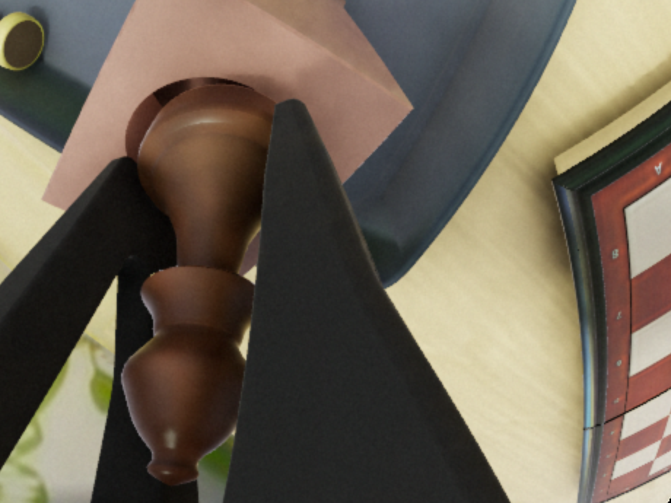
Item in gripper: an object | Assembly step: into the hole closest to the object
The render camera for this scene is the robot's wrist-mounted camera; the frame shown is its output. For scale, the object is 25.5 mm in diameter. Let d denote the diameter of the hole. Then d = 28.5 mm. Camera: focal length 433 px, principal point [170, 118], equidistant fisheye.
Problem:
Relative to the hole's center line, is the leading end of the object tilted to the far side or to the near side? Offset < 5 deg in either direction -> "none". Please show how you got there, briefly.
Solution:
If it were straight, the object would be seen about 37° from end-on
It's seen about 39° from end-on
Its tail end leans 39 - 37 = 2° to the far side, so its leading end points to the near side
Final answer: none

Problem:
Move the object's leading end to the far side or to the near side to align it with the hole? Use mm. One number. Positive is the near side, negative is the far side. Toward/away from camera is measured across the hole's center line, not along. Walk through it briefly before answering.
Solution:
Leading end at [224, 146], hole at [207, 150]
Gap along the axis ≈ 3.2 mm
Pushed straight in, it lands at [224, 134]
Its miss has a component of 15.9 px to the near side
Scale that way ≈ 4.73 px/mm
Offset = 15.9 / 4.73 = 3.4 mm
Final answer: -3.4

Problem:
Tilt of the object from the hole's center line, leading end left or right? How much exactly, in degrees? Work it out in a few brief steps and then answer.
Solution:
Leading end at [224, 146]
30 mm back along its center line: [201, 312]
If it were straight, that would be at [222, 310]
The difference has a component of 20.6 px left
At about 8.98 px/mm, that's 20.6 / 8.98 = 2.3 mm
Its tail end leans asin(2.3 / 30) = 4° that way, so its leading end points right
Final answer: Right, 4 deg

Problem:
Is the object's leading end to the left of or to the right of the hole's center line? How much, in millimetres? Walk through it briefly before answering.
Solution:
Leading end at [224, 146], hole at [207, 150]
Gap along the axis ≈ 3.2 mm
Pushed straight in, it lands at [224, 134]
Its miss has a component of 17.5 px right
Scale that way ≈ 5.9 px/mm
Offset = 17.5 / 5.9 = 3.0 mm
Final answer: Right, 3.0 mm
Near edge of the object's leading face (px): [227, 80]
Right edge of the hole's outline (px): [289, 152]
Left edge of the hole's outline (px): [125, 147]
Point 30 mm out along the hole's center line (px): [197, 301]
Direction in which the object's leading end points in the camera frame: [0.18, -0.57, 0.80]
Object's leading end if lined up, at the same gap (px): [206, 162]
